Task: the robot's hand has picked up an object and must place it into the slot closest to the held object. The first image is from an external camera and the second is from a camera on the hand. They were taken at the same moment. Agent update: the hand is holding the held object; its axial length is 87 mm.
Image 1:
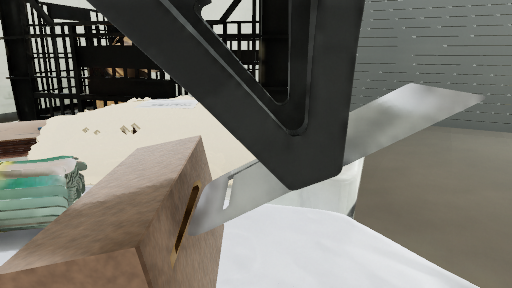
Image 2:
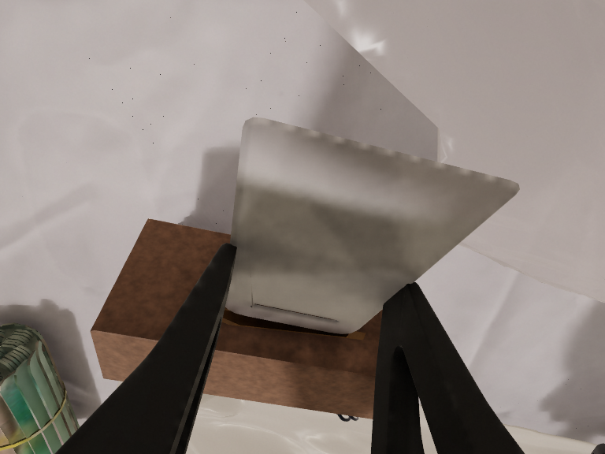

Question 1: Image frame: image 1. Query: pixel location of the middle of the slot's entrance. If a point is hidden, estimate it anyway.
(188, 209)
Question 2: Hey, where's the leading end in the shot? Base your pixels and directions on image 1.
(195, 207)
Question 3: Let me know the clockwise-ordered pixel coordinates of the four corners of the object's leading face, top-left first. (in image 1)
(202, 187), (203, 188), (184, 235), (183, 233)
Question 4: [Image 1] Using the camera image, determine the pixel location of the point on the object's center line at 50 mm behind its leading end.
(332, 141)
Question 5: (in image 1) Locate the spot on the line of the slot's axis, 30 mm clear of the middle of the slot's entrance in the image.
(275, 191)
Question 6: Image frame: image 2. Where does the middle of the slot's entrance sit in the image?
(282, 326)
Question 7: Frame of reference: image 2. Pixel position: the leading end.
(287, 324)
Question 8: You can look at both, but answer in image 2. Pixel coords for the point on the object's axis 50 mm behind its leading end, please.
(327, 259)
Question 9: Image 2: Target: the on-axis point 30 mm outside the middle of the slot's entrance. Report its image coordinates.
(301, 269)
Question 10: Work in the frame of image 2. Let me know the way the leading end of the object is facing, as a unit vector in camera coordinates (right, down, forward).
[-0.21, 0.49, 0.84]
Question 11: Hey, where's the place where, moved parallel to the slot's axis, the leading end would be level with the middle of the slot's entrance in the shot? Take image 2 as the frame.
(286, 328)
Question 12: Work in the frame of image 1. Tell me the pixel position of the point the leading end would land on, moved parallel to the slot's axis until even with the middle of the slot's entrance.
(187, 209)
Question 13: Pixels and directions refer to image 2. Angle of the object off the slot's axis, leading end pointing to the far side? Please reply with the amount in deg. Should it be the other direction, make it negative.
14.9
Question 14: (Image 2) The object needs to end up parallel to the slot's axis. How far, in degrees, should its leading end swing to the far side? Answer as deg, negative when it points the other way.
-14.9
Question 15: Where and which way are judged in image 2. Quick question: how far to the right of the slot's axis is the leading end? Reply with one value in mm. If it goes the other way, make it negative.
1
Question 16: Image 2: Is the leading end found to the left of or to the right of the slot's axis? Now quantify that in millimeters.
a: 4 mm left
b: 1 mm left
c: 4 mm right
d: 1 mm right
d
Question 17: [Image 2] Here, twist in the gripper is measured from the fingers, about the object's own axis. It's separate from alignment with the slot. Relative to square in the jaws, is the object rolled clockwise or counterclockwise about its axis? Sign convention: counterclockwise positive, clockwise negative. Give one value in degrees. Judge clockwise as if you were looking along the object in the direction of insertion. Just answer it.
-0.7
